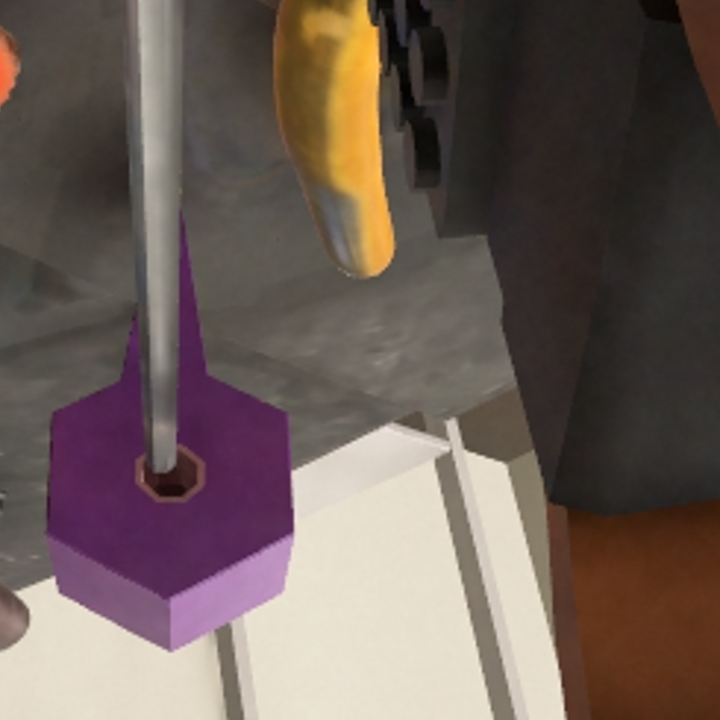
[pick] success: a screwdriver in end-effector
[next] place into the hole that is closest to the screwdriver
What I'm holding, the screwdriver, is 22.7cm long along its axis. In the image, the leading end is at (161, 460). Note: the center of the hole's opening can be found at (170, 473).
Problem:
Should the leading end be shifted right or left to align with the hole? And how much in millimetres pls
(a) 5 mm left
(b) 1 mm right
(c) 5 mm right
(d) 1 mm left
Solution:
b
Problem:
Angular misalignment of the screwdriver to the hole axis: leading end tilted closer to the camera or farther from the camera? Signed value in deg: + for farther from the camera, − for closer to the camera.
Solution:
1
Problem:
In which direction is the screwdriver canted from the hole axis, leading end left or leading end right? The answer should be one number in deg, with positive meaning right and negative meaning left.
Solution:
1
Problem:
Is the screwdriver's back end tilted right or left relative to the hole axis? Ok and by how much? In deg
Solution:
1° left
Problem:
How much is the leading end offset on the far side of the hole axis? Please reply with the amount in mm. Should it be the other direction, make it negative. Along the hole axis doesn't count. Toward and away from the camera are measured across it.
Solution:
-2
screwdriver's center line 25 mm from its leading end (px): (156, 398)
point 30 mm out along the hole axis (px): (169, 398)
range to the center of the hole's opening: 25.3 cm
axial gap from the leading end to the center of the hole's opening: 10 mm
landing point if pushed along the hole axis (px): (161, 482)
